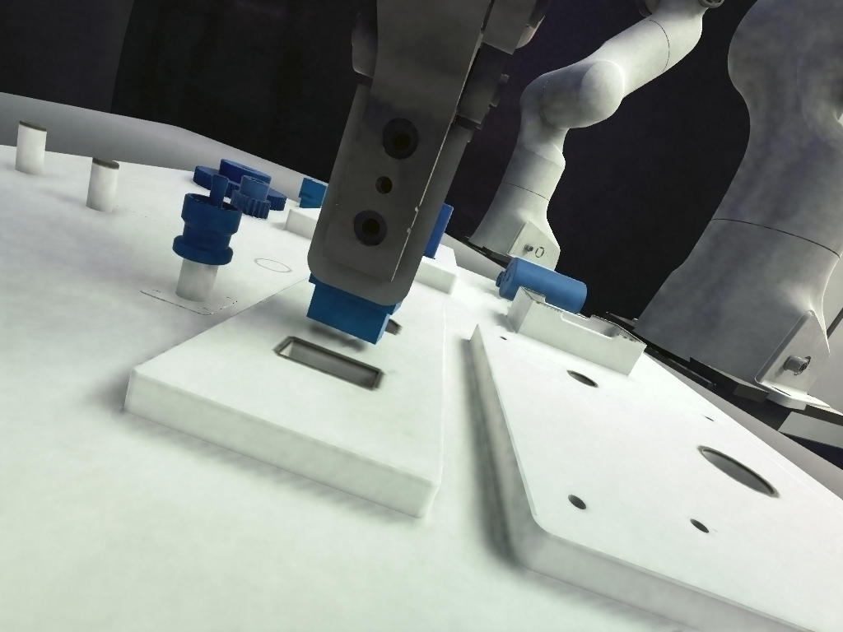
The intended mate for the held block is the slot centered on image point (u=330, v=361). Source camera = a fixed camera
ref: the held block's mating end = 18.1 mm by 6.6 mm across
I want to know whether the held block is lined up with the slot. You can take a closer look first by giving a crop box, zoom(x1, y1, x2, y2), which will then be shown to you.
zoom(230, 270, 440, 480)
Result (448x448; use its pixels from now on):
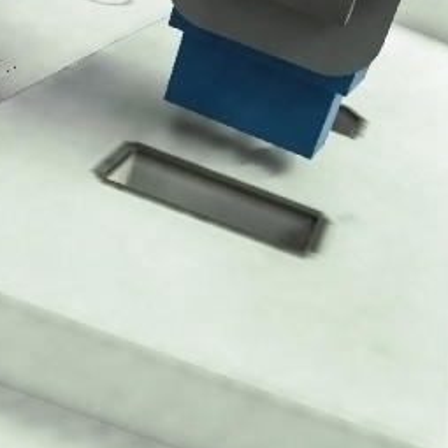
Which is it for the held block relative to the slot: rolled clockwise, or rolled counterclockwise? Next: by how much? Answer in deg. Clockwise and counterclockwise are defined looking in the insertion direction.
Clockwise, 4°
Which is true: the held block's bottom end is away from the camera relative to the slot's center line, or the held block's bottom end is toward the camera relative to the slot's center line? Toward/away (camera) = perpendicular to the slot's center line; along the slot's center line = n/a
Away
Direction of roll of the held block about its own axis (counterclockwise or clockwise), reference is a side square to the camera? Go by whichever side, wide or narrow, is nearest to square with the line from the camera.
Clockwise
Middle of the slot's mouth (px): (215, 196)
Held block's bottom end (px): (246, 122)
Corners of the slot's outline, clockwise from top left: (101, 175), (134, 145), (318, 215), (304, 251)
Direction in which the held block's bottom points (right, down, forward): [-0.36, 0.89, 0.27]
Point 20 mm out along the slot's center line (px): (280, 10)
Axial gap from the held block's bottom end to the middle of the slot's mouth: 0.3 cm
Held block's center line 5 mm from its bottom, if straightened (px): (260, 83)
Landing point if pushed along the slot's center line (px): (237, 146)
